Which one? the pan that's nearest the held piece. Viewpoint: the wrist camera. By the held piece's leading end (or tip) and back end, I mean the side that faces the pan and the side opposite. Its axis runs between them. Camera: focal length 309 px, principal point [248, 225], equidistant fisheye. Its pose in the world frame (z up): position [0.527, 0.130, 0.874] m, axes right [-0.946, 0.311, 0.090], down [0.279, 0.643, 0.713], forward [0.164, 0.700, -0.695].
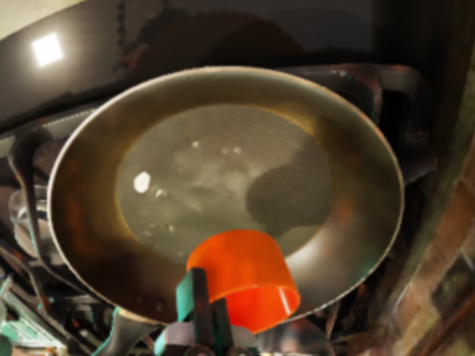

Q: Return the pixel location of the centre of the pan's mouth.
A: [226, 252]
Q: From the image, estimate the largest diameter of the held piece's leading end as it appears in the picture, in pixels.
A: 89
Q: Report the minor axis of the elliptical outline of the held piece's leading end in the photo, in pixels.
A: 52
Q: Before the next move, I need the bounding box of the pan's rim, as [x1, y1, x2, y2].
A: [50, 74, 398, 329]
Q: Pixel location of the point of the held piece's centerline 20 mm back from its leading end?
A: [240, 288]
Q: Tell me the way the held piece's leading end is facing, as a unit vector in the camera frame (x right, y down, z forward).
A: [-0.24, -0.72, 0.65]
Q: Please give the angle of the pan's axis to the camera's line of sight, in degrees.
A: 51
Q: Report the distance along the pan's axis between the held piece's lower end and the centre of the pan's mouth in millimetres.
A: 4.5 mm
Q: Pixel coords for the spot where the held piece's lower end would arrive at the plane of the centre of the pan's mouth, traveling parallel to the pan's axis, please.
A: [232, 251]
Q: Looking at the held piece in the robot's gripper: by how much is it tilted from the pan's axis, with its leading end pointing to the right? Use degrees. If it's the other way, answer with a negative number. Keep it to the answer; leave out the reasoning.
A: -9
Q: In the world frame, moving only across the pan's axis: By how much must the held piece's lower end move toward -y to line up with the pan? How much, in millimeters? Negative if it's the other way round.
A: 0.6
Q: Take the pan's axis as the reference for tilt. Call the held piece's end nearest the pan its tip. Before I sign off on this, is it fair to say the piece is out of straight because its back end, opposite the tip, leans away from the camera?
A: Yes
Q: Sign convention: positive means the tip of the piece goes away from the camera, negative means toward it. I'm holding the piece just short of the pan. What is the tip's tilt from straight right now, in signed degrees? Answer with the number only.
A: -2
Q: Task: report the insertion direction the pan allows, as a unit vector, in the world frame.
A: [0.00, 0.00, -1.00]
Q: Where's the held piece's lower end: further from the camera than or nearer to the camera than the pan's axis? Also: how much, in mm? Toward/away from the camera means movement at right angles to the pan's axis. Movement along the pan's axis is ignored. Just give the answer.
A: 0.4 mm nearer
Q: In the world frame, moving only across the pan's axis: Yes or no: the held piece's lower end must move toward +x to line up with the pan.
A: yes
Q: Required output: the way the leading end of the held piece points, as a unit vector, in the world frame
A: [0.13, -0.08, -0.99]
